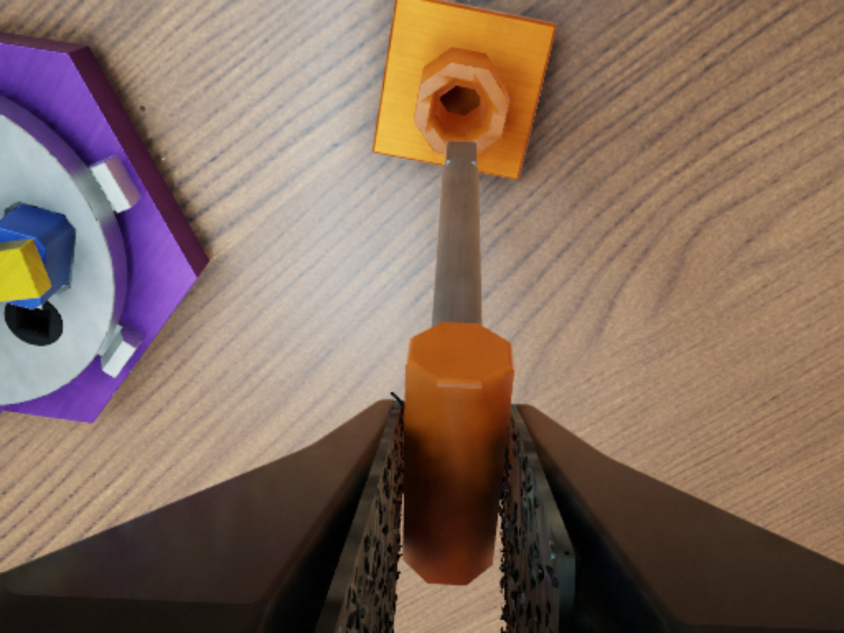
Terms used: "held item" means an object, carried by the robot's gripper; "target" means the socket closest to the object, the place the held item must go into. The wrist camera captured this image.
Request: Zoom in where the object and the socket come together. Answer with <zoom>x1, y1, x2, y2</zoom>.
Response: <zoom>340, 20, 540, 220</zoom>
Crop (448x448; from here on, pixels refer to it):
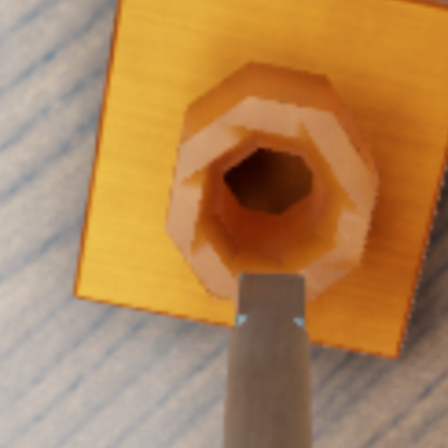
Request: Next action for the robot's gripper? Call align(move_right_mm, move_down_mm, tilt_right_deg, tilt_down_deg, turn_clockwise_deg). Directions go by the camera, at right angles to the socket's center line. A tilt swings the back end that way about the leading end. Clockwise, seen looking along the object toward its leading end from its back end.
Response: align(-0.1, -7.2, 1, -6, 0)
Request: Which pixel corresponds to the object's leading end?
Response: [270, 296]
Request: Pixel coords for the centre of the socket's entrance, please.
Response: [270, 206]
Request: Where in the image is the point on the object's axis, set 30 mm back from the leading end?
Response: [267, 402]
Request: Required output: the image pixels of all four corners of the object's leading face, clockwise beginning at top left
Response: [242, 267], [300, 269], [297, 324], [240, 322]
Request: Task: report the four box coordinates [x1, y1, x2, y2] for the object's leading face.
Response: [240, 267, 300, 324]
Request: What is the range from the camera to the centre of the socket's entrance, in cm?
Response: 22.8 cm
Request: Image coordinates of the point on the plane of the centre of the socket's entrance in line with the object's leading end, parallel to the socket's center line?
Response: [269, 262]
